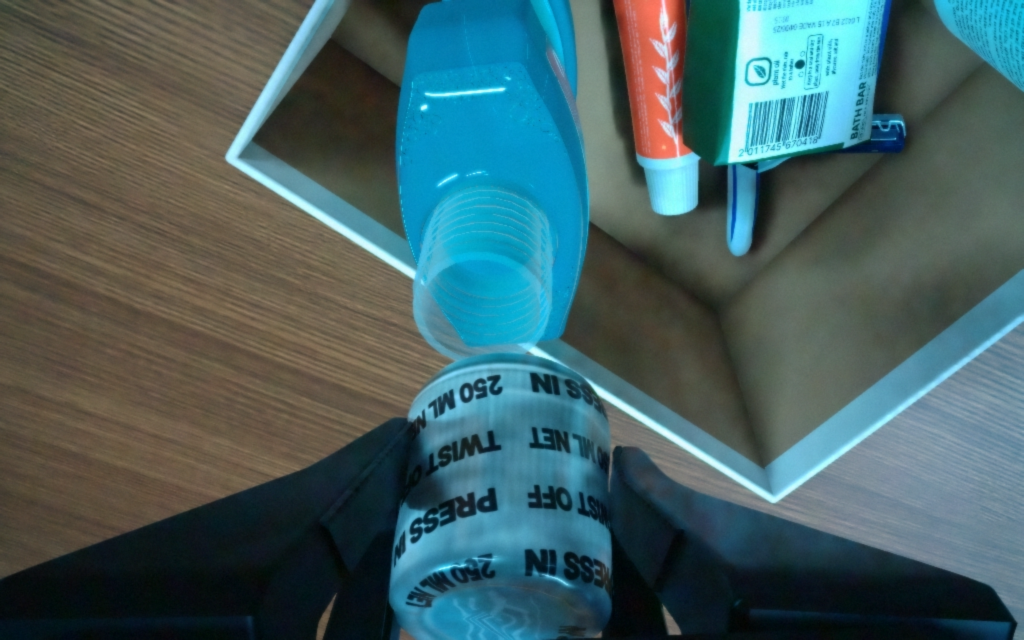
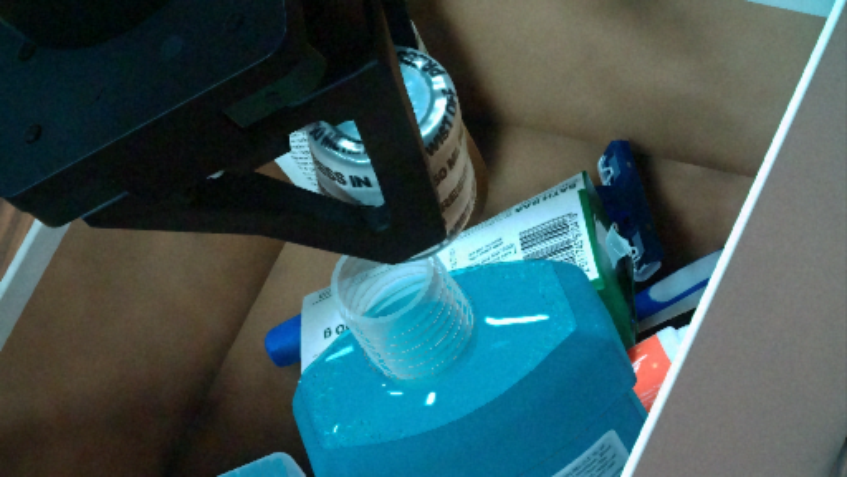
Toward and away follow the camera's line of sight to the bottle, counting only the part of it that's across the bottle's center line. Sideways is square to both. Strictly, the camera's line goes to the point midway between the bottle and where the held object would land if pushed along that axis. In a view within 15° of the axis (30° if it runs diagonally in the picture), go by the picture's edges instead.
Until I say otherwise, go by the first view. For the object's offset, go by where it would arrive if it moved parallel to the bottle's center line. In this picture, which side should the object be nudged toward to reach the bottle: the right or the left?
It should be nudged toward the left.
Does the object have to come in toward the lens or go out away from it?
in
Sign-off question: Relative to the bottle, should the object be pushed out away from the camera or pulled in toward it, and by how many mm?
In toward the camera, 10.1 mm
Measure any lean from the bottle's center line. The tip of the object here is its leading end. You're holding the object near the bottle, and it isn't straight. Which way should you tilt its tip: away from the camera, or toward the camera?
away
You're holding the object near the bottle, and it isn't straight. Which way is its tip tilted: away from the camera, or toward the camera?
toward
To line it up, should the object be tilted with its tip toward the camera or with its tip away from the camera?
Tilt it 13° with its tip away from the camera.
